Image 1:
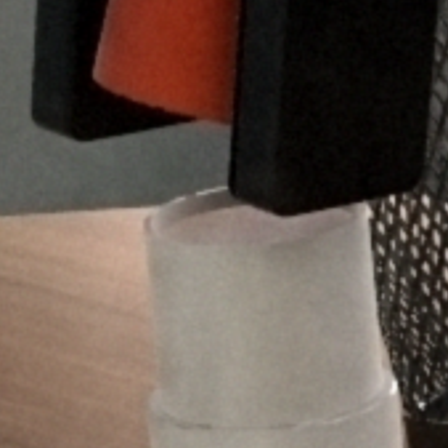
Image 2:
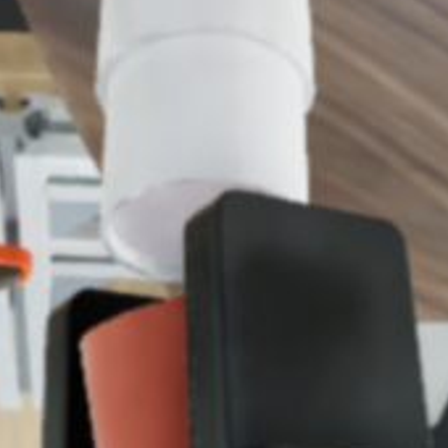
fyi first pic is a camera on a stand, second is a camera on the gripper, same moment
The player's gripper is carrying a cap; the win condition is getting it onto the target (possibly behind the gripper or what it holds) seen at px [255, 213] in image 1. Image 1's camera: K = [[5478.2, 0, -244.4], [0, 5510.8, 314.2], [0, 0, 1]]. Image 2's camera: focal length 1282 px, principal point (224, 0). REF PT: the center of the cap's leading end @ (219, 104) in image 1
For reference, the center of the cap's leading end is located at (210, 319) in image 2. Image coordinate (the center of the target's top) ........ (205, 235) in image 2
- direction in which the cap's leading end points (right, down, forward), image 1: [-0.19, 0.96, 0.20]
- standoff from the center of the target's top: 11.4 mm
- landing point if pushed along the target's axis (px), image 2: (209, 221)
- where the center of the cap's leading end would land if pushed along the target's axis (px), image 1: (229, 212)
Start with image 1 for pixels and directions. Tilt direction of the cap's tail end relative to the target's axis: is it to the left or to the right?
right
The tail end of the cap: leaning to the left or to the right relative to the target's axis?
right
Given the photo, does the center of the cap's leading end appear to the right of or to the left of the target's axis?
left
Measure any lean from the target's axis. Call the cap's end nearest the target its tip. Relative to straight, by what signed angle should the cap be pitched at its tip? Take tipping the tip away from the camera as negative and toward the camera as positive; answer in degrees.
-6°
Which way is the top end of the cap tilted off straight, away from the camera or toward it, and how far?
Away from the camera, 6 degrees
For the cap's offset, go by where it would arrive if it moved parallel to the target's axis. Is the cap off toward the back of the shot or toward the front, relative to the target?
Toward the back
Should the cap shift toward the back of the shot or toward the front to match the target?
Toward the front
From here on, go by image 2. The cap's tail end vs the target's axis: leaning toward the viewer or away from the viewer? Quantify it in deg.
15° away
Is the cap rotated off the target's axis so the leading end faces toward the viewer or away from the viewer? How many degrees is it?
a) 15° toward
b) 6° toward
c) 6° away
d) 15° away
a
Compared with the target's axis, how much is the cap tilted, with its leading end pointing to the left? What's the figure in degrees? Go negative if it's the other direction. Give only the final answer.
10
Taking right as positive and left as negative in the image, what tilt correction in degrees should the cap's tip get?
10°
